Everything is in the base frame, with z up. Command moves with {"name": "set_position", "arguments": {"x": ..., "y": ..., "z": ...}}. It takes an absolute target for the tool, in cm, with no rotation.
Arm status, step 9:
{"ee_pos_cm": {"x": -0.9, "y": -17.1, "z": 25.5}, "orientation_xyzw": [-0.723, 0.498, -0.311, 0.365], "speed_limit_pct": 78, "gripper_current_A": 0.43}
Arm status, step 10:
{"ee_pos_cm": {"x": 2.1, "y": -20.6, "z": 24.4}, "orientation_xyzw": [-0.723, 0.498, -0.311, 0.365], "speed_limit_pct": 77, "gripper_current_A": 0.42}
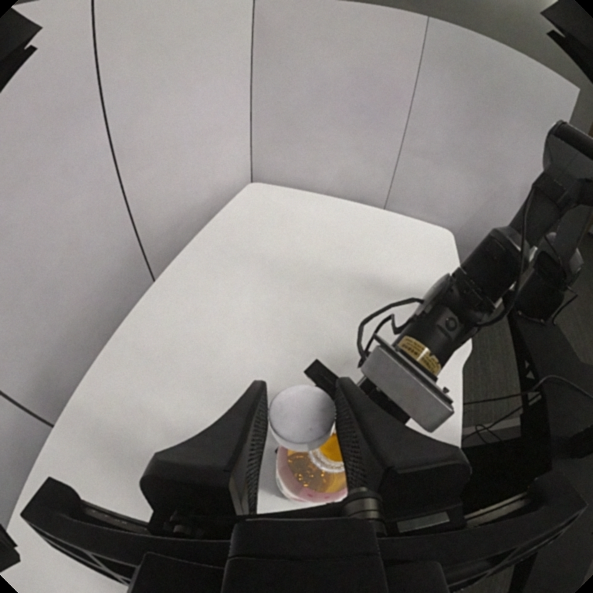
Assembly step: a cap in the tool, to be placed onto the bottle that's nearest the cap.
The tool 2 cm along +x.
{"name": "set_position", "arguments": {"x": 4.1, "y": -20.6, "z": 24.4}}
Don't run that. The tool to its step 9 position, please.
{"name": "set_position", "arguments": {"x": -0.9, "y": -17.1, "z": 25.5}}
